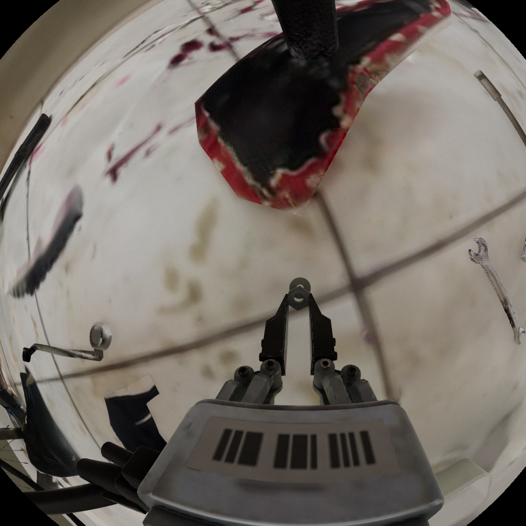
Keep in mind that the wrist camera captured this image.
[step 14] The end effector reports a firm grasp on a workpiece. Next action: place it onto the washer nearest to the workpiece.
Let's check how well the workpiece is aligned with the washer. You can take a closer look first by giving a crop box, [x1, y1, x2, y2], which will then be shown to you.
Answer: [230, 250, 330, 350]
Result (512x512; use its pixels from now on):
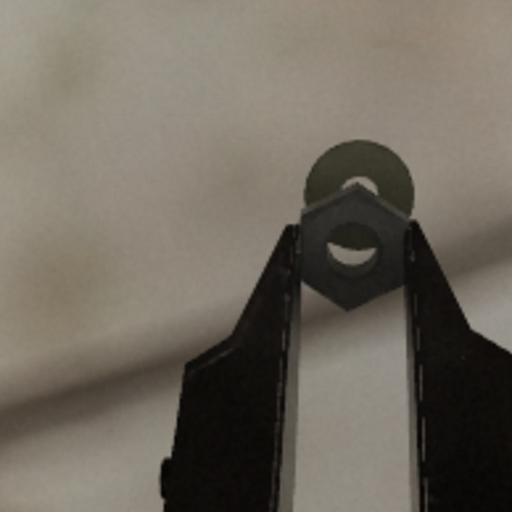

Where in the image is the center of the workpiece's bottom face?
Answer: [352, 240]

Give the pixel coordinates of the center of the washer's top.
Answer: [359, 195]

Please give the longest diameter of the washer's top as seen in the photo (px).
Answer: 111 px

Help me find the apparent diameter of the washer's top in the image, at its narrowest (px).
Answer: 109 px

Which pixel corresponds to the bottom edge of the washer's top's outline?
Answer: [358, 251]

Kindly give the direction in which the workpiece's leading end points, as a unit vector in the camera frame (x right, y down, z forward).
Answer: [0.16, -0.06, 0.99]

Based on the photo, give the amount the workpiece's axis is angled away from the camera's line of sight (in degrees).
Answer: 11.6°

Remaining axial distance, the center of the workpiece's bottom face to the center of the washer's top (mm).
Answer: Unclear when looking along the axis: about 0 to 9 mm. A look from the side would help.

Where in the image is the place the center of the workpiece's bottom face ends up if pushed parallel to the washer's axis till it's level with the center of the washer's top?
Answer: [352, 239]

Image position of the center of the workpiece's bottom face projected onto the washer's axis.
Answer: [358, 196]

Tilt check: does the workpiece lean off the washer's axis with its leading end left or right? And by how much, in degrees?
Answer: left, 1.6°

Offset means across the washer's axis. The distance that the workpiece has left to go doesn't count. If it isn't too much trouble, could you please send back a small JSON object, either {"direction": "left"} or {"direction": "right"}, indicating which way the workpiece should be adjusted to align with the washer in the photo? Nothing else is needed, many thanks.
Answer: {"direction": "right"}

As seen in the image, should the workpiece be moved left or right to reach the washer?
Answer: Right

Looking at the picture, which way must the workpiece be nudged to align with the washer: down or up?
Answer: Up

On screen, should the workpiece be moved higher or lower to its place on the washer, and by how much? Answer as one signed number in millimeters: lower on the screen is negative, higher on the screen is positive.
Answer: +6.3 mm
